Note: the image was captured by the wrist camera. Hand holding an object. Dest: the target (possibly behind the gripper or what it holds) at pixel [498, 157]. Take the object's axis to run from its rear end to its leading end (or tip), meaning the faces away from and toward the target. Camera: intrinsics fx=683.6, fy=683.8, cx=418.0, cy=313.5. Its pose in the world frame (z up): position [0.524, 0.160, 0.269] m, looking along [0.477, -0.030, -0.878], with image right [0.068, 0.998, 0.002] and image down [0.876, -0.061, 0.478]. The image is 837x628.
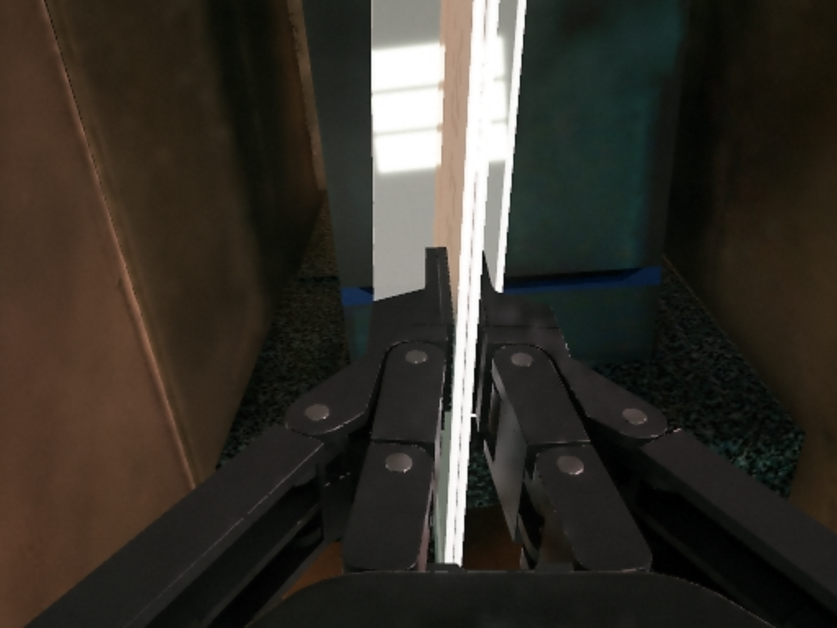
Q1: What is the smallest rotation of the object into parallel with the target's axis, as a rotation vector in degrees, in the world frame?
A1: [0, 2, 0]
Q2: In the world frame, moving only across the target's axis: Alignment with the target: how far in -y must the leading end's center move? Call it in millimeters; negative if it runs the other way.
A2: -26.0
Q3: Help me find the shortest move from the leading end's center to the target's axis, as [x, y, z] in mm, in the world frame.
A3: [26.1, 26.0, 0.0]
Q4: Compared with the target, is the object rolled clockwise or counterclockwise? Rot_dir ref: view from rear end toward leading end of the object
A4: clockwise
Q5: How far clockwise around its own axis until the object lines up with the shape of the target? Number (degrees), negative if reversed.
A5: -5
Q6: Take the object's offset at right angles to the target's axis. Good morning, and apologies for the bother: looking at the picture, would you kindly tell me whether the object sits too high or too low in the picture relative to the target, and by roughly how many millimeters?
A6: Too high, by 24.2 mm
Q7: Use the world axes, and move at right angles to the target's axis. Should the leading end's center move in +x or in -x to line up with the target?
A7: +x
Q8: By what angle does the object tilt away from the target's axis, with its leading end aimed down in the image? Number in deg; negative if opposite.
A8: 2
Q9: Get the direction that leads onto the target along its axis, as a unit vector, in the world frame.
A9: [0.00, 0.00, -1.00]
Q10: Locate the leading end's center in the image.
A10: x=442, y=152
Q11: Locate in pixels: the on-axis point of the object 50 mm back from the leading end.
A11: x=447, y=197
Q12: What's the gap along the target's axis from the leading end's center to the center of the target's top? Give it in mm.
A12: 80.3 mm
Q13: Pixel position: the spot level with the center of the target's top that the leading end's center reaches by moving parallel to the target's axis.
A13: x=436, y=101
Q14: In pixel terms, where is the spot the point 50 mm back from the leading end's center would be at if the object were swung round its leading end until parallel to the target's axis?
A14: x=449, y=204
